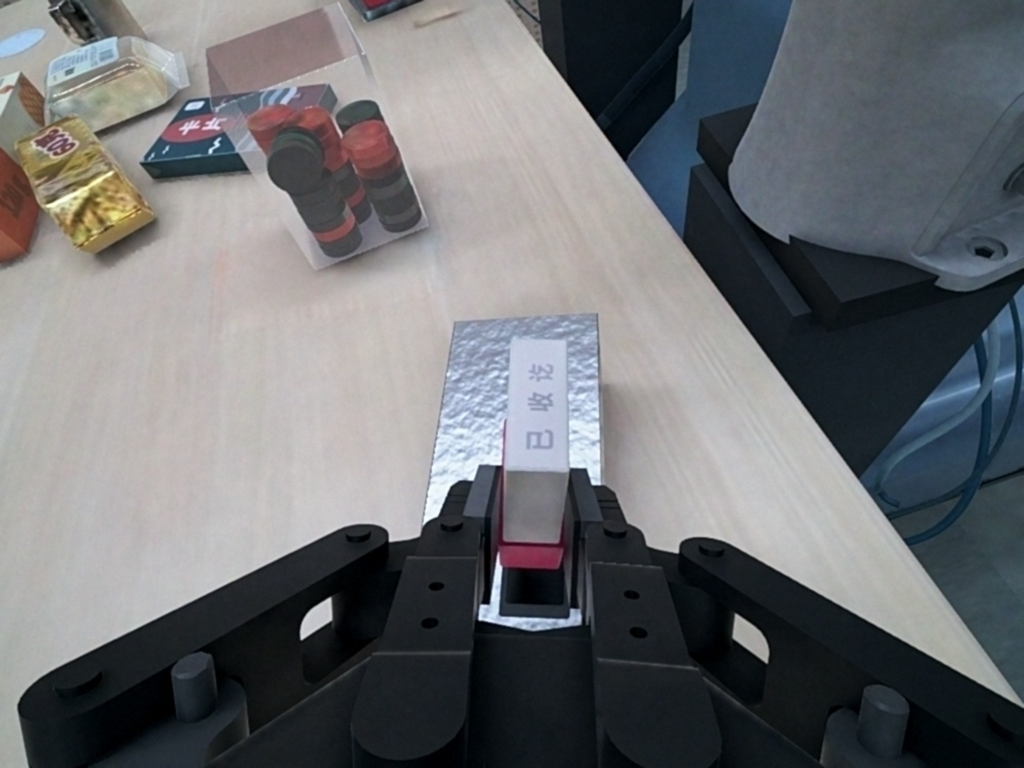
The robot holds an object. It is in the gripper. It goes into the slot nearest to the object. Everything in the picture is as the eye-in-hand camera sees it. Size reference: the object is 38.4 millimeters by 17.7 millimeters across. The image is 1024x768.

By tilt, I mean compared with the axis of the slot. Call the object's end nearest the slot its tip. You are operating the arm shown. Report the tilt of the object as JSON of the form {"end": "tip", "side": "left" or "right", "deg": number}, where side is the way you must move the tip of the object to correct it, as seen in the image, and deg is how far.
{"end": "tip", "side": "right", "deg": 8.5}
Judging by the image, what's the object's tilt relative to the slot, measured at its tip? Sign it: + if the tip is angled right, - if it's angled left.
-8.5°
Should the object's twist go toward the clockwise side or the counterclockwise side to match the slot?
clockwise
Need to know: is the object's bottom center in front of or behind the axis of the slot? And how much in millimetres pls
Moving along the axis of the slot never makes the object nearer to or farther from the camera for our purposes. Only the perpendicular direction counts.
4.4 mm behind
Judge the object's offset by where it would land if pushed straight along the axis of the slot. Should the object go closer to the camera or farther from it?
Closer
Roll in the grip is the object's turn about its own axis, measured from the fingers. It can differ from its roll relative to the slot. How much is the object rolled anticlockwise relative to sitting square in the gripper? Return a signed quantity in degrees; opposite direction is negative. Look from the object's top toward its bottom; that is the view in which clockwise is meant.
0.2
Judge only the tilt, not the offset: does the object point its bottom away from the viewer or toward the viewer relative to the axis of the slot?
Away
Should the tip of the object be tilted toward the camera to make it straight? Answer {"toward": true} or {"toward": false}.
{"toward": true}
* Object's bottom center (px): (530, 505)
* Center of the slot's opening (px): (536, 543)
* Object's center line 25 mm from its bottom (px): (532, 474)
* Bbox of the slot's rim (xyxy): [505, 488, 565, 605]
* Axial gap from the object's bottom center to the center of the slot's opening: 21.7 mm
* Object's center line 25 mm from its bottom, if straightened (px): (517, 472)
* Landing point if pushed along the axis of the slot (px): (539, 528)
